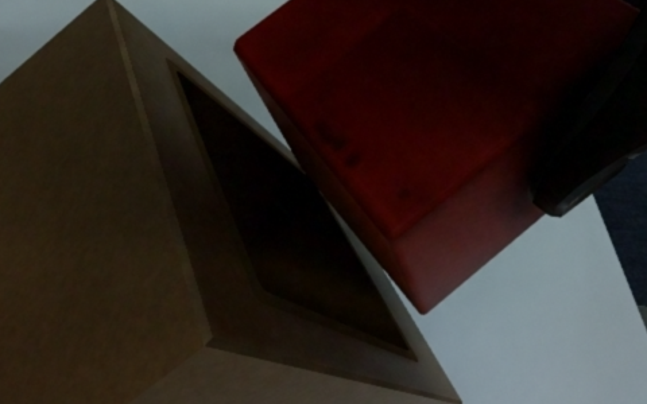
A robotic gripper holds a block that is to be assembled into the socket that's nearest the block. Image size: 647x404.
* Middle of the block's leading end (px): x=329, y=192
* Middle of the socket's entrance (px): x=297, y=215
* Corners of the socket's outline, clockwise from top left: x=173, y=66, x=313, y=181, x=410, y=351, x=261, y=289
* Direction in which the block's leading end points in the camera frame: [-0.79, 0.60, -0.14]
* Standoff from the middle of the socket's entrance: 8.6 mm
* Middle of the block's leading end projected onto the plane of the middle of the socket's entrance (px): x=295, y=218
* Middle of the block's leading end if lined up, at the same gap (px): x=330, y=189
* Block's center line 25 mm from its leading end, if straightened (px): x=431, y=112

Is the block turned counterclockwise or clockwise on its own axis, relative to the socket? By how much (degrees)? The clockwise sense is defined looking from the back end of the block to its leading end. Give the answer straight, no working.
Counterclockwise, 9°

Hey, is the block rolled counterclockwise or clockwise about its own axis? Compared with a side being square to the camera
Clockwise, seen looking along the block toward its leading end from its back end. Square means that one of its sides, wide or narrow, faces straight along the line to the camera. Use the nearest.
Clockwise

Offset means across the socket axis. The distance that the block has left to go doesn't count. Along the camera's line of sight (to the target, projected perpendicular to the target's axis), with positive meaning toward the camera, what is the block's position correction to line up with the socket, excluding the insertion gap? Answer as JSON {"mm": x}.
{"mm": -2.4}

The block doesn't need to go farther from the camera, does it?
Yes, it does.

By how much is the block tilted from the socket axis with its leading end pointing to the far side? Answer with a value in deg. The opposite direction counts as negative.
-13

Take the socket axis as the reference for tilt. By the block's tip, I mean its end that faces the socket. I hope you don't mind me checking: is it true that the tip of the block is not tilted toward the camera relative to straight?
No
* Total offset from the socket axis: 2.4 mm
